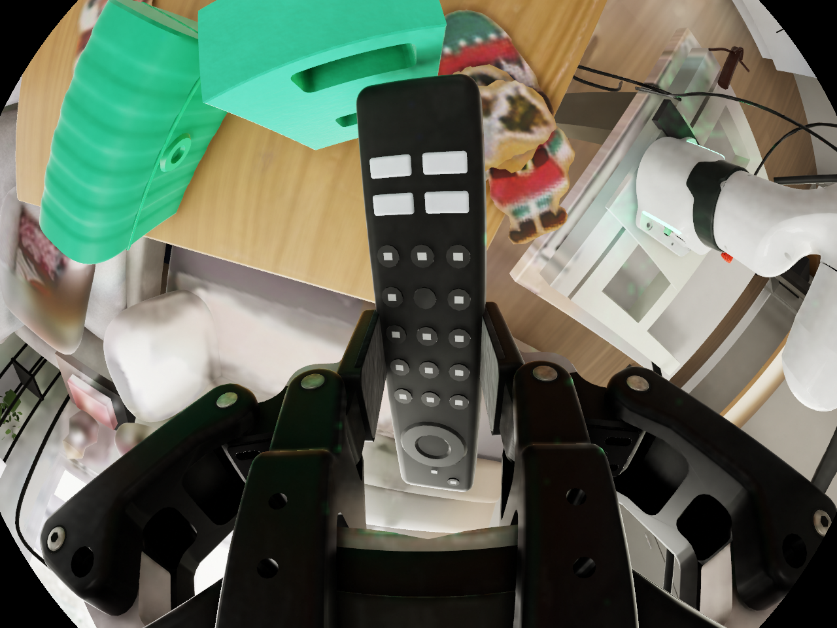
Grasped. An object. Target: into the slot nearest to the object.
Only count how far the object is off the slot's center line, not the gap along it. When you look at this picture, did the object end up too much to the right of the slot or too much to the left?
right
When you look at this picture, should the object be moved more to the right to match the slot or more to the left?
left
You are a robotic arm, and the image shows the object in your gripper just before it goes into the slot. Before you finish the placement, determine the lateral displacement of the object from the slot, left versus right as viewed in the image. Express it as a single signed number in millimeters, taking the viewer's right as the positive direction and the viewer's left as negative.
+15.6 mm
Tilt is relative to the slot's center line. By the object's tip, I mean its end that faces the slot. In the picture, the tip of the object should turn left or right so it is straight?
left
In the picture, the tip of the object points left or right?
right
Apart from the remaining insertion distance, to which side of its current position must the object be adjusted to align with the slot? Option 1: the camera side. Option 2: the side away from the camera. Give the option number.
1
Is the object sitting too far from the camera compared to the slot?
Yes
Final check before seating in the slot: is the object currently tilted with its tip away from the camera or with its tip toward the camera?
It is tilted with its tip 5° toward the camera.
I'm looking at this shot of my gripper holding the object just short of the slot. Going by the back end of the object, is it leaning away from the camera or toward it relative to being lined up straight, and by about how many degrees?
Away from the camera, 5°
